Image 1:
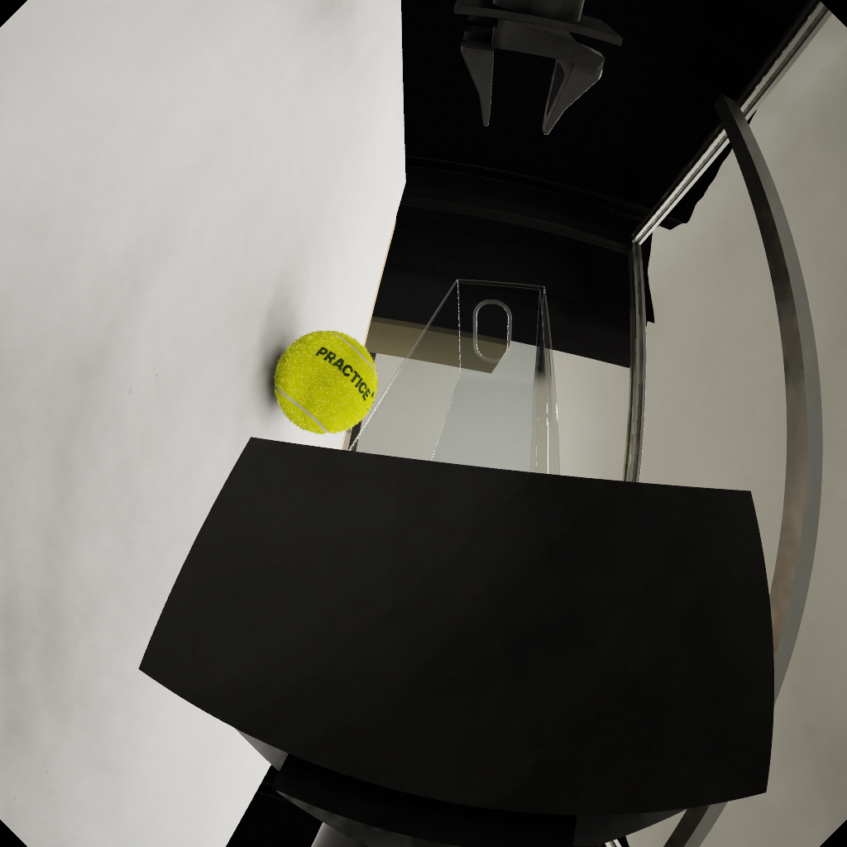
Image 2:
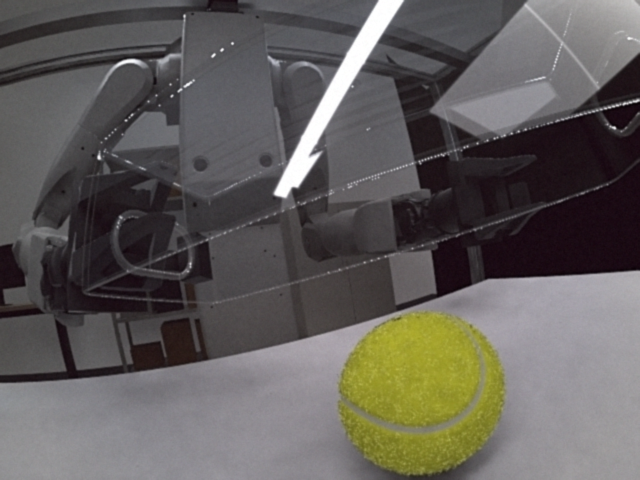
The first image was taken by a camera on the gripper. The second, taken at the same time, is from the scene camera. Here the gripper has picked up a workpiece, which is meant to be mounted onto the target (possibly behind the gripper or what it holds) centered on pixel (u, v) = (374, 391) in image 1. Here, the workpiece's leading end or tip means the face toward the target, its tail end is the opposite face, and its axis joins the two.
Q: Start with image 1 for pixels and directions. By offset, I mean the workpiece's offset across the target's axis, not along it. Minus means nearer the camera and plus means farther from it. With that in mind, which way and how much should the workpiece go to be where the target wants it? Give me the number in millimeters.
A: -2.2 mm
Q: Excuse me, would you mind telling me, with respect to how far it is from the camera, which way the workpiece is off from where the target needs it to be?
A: Too far from the camera
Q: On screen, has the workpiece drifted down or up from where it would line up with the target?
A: Down
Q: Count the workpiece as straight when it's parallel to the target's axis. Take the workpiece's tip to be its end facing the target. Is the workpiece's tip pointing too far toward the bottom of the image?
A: Yes
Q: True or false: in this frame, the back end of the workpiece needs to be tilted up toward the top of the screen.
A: False
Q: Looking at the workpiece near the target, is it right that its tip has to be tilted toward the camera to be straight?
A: Yes
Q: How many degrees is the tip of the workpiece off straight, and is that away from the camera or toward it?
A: 12.5°, away from the camera
